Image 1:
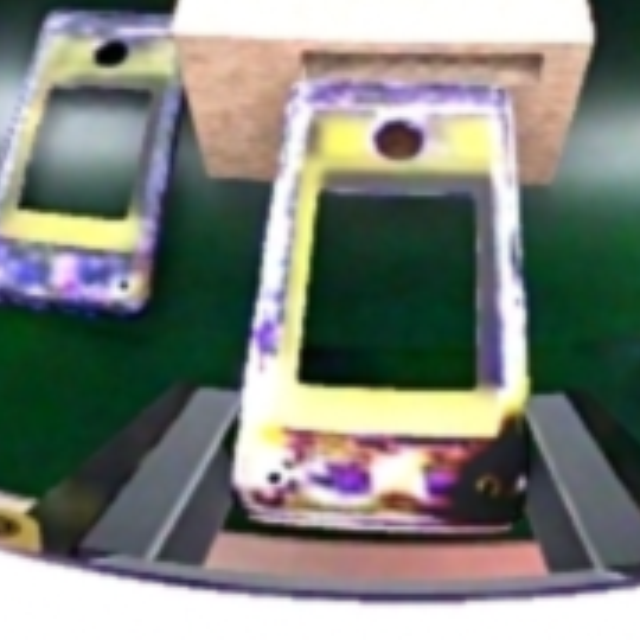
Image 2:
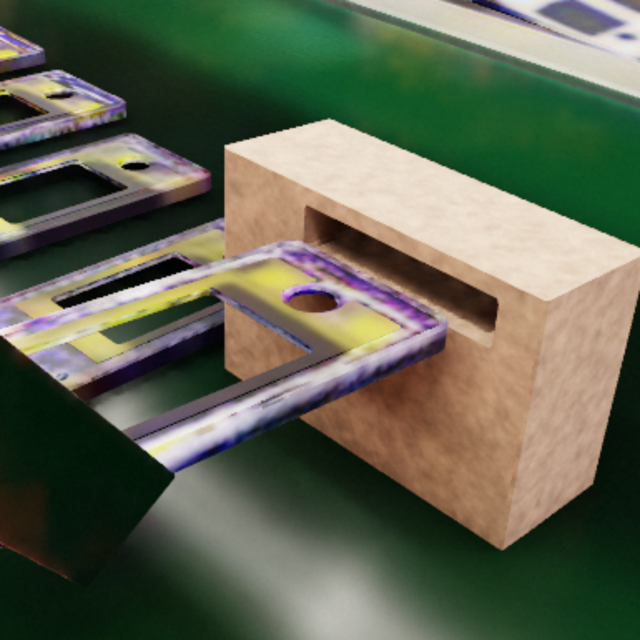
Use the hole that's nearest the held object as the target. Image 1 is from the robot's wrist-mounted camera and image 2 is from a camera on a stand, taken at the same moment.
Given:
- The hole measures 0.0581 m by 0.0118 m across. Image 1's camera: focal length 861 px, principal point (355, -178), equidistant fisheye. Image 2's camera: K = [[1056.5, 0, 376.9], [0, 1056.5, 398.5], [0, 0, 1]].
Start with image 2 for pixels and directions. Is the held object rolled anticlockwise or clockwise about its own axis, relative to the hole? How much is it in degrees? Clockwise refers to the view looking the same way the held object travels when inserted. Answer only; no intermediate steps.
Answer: anticlockwise, 1°
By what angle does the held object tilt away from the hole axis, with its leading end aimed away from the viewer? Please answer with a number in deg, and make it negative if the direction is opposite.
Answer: -1
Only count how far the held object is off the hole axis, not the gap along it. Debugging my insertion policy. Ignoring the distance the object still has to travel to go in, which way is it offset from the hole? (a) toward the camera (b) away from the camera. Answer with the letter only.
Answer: b
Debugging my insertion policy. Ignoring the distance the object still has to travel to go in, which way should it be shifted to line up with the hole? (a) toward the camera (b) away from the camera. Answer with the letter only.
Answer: a
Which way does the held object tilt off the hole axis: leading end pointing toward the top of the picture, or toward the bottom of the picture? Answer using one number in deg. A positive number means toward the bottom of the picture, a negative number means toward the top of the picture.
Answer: +1
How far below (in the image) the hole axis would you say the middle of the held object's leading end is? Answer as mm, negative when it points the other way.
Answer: +1
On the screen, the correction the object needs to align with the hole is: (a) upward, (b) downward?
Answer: (a) upward
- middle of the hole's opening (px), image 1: (421, 69)
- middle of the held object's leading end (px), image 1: (400, 87)
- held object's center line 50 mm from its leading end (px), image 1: (392, 272)
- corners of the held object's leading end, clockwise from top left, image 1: (297, 75), (504, 81), (502, 97), (299, 92)
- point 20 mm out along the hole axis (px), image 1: (422, 137)
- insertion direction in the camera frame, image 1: [0.04, -0.57, 0.82]
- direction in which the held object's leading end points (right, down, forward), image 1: [0.07, -0.56, 0.83]
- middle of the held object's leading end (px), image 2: (370, 288)
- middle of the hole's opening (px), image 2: (393, 272)
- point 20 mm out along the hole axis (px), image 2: (326, 299)
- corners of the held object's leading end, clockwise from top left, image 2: (298, 237), (453, 318), (450, 344), (297, 262)
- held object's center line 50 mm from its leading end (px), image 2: (185, 356)
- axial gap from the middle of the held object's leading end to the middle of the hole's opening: 2 mm
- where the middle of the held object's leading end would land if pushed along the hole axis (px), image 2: (375, 286)
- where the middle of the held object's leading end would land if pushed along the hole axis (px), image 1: (400, 82)
